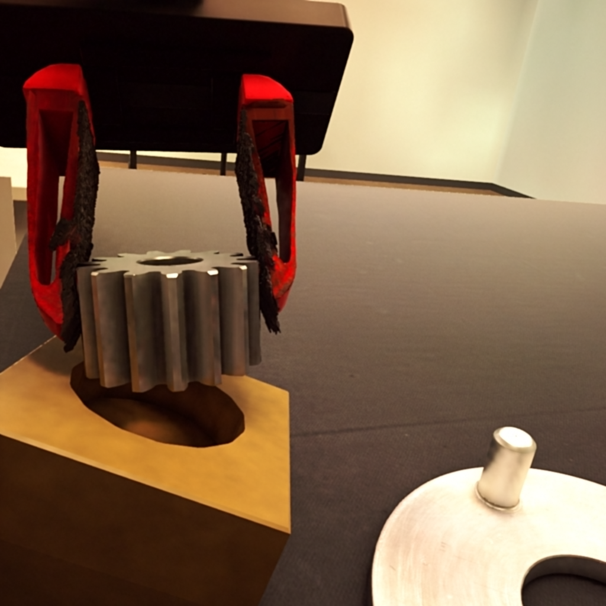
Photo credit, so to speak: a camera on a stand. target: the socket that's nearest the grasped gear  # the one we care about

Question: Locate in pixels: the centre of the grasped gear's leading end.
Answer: (175, 361)
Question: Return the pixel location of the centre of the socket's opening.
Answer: (162, 396)
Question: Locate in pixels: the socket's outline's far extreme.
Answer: (173, 365)
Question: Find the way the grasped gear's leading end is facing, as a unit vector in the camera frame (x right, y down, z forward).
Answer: [0.01, 0.98, 0.21]
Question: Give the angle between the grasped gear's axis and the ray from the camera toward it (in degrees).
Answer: 72
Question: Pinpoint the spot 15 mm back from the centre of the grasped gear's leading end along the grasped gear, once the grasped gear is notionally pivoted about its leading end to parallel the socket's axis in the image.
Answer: (196, 307)
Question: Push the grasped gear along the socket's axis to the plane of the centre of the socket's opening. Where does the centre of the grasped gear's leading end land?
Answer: (163, 393)
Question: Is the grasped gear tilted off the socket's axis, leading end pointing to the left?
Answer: no
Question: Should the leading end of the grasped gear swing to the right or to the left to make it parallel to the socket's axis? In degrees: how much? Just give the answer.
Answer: 22 degrees left
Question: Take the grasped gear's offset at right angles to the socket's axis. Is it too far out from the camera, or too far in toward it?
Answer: Too far out from the camera, 2.2 mm.
